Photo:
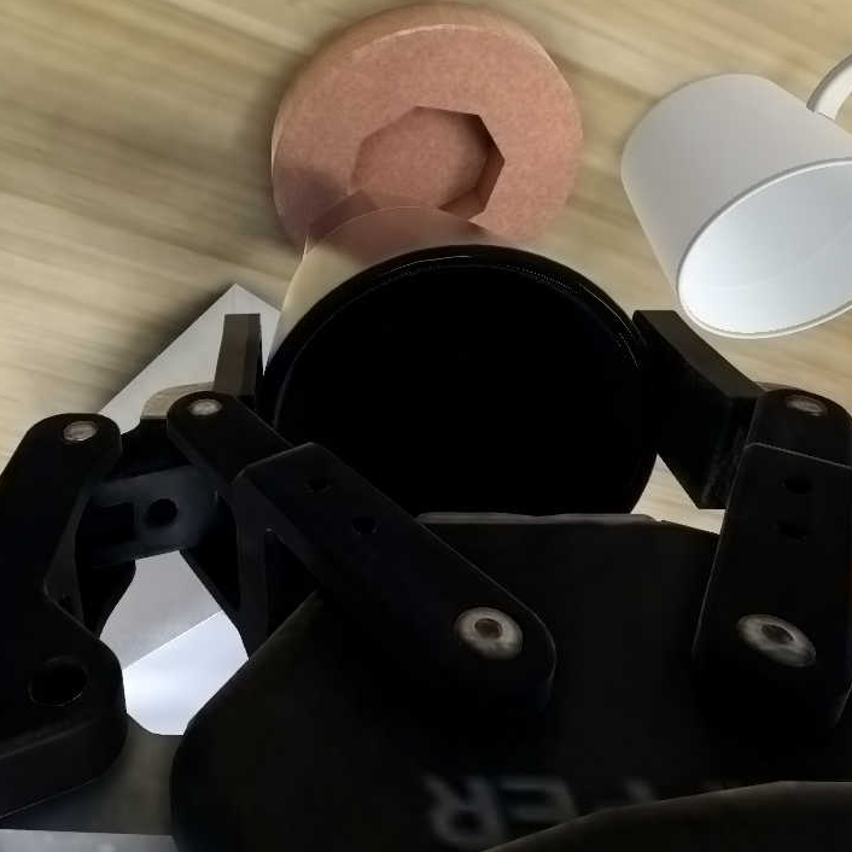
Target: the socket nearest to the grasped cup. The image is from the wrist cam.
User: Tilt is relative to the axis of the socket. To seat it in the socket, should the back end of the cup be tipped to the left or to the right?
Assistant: left
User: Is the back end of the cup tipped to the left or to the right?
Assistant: right
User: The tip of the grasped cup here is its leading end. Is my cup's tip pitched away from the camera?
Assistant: Yes.
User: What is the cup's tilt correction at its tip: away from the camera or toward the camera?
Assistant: The tip needs 22° toward the camera.
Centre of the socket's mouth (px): [424, 177]
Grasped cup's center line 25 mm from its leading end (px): [383, 284]
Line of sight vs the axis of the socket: 34 deg
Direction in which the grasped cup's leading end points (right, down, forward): [0.03, -0.33, 0.94]
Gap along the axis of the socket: 44 mm
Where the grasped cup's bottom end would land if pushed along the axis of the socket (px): [361, 193]
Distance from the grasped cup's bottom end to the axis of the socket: 25 mm
